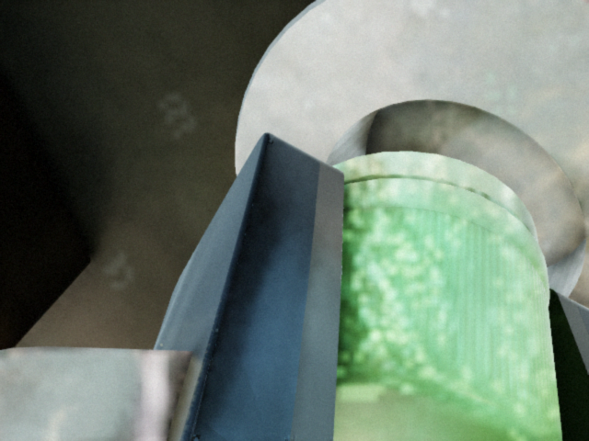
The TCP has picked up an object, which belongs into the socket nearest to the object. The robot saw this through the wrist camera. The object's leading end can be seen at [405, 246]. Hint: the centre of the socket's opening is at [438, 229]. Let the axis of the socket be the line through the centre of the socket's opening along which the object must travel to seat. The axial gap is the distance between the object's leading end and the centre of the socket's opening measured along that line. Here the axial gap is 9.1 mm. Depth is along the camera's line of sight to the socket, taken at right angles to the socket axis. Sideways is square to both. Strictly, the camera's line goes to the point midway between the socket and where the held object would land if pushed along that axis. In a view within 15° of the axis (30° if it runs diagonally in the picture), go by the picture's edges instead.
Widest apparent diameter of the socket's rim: 279 px
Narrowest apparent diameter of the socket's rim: 223 px
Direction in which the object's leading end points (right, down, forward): [0.19, -0.70, 0.69]
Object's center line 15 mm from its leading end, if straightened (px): [338, 337]
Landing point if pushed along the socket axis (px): [436, 204]
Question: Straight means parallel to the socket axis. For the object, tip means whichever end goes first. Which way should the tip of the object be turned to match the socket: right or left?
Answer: Right
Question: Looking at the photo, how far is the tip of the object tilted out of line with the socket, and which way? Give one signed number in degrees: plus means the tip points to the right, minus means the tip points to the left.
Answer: -22°
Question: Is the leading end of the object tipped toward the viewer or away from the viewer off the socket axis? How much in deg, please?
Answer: Toward, 4°
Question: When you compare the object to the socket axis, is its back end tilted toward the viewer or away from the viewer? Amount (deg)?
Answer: Away, 4°
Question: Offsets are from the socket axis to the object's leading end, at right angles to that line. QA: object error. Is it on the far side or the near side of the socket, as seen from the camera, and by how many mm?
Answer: Near side, 2.6 mm
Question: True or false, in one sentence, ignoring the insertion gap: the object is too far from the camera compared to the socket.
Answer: False, it is not too far from the camera.
